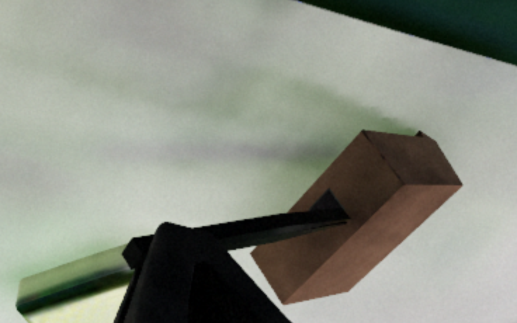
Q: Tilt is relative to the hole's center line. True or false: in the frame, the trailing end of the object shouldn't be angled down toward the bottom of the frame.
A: True
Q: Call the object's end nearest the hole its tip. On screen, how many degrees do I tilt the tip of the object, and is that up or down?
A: 4°, down
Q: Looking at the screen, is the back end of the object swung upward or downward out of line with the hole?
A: downward
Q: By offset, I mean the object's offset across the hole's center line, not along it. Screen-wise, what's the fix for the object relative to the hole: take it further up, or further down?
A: Take it further up on the screen.
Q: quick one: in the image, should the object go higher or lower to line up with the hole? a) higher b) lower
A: a
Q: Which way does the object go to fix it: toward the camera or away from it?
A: Away from the camera, 8 mm.
